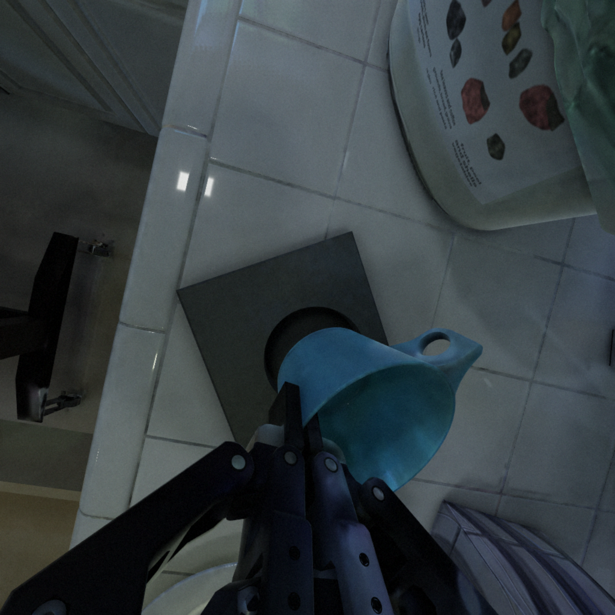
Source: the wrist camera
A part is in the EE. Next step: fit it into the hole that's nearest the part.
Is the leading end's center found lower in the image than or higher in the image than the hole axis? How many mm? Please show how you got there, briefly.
Leading end at (324, 369), hole at (316, 358)
Gap along the axis ≈ 19.5 mm
Pushed straight in, it lands at (319, 362)
Its miss has a component of 4.6 px toward the bottom of the picture
Scale that way ≈ 1.31 px/mm
Offset = 4.6 / 1.31 = 3.5 mm
Answer: 3.5 mm lower
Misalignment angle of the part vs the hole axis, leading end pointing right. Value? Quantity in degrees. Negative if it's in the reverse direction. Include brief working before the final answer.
Leading end at (324, 369)
50 mm back along its center line: (361, 423)
If it were straight, that would be at (341, 396)
The difference has a component of 23.2 px right
At about 1.84 px/mm, that's 23.2 / 1.84 = 12.6 mm
Its back end leans asin(12.6 / 50) = 15° that way, so its leading end points left
Answer: -15
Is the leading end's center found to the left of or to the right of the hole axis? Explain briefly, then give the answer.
Leading end at (324, 369), hole at (316, 358)
Gap along the axis ≈ 19.5 mm
Pushed straight in, it lands at (319, 362)
Its miss has a component of 3.1 px right
Scale that way ≈ 1.32 px/mm
Offset = 3.1 / 1.32 = 2.3 mm
Answer: right
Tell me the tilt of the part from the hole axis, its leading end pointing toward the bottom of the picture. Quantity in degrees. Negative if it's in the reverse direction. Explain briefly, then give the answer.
Leading end at (324, 369)
50 mm back along its center line: (361, 423)
If it were straight, that would be at (341, 396)
The difference has a component of 31.7 px toward the bottom of the picture
At about 1.84 px/mm, that's 31.7 / 1.84 = 17.2 mm
Its back end leans asin(17.2 / 50) = 20° that way, so its leading end points toward the top of the picture
Answer: -20
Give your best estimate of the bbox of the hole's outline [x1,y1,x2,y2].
[263, 306, 366, 408]
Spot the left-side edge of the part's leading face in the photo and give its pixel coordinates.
(276, 379)
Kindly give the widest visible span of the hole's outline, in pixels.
104
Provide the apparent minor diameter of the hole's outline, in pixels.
100
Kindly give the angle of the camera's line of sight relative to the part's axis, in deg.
44
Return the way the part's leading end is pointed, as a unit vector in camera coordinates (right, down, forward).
[-0.36, -0.40, 0.84]
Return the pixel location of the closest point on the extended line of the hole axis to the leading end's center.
(320, 365)
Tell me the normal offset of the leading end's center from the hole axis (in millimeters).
4.2
